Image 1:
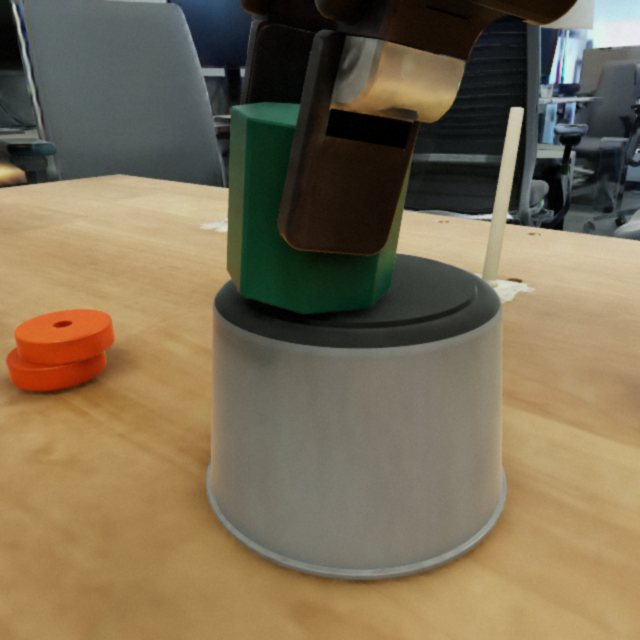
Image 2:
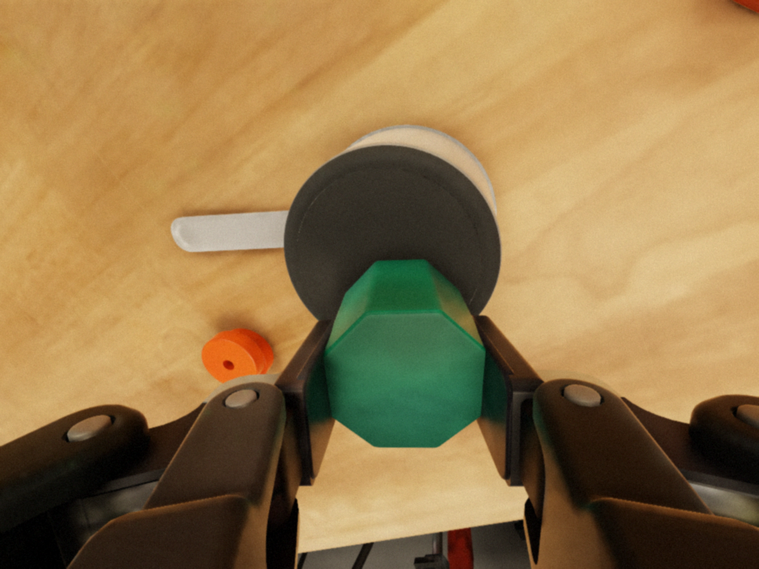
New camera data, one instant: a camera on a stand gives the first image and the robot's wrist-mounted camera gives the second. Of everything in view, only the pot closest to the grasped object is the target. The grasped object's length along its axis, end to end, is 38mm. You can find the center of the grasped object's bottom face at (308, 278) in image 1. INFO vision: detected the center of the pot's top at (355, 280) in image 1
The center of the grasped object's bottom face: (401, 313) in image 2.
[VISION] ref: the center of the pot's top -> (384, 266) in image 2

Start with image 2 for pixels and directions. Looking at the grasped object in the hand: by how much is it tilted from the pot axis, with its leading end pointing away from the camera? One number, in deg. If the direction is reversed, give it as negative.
6
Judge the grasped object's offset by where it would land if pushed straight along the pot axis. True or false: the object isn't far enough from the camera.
False
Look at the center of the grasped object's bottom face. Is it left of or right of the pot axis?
Right
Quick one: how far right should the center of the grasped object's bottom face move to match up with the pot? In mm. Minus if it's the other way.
-10
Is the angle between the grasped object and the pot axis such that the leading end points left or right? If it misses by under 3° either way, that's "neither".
Left
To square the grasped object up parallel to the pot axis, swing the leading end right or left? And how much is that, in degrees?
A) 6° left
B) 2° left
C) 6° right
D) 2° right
C
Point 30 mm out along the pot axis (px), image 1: (356, 162)
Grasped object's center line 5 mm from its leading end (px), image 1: (310, 259)
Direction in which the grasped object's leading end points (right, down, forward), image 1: [-0.10, 0.89, 0.45]
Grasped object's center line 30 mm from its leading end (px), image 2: (403, 365)
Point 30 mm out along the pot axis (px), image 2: (364, 311)
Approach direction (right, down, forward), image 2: [0.18, -0.42, 0.89]
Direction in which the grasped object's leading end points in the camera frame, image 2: [0.05, -0.35, 0.93]
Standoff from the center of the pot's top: 4 mm
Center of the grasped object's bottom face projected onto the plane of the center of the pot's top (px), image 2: (402, 307)
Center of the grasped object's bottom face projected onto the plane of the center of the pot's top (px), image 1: (308, 293)
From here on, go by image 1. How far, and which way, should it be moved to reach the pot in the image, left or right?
12 mm right
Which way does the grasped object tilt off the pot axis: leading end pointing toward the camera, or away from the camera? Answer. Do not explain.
Away
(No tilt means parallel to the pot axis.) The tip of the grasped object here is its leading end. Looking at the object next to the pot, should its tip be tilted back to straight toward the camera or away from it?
Its tip should be tilted back toward the camera.
